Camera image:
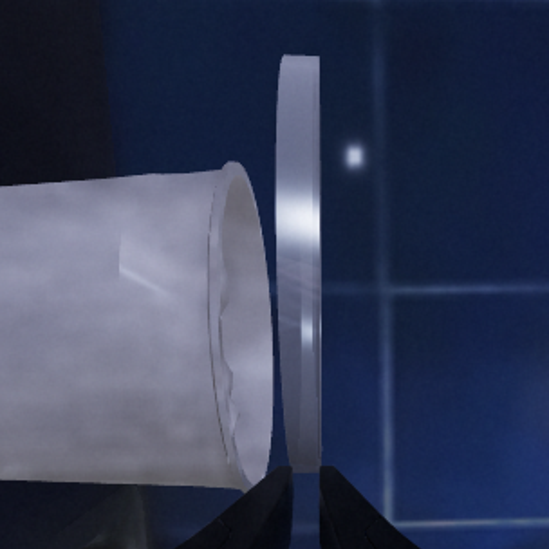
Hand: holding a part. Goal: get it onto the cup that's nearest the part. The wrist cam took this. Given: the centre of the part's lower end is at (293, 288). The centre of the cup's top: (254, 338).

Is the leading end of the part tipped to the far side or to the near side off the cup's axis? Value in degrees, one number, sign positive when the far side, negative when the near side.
-1
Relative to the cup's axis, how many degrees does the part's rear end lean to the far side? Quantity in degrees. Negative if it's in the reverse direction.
1
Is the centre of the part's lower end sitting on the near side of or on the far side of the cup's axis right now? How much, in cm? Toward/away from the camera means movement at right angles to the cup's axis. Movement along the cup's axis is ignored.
Can't tell exactly from this view: somewhere between 3.50 cm to the near side and 1.70 cm to the near side. I'd look again from closer, or from another side.
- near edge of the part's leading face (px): (276, 272)
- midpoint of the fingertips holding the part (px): (308, 475)
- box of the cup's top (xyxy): [217, 161, 273, 494]
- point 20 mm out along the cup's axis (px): (309, 337)
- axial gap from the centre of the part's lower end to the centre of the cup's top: 1.65 cm
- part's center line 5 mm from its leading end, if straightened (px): (309, 287)
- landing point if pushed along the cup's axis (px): (240, 288)
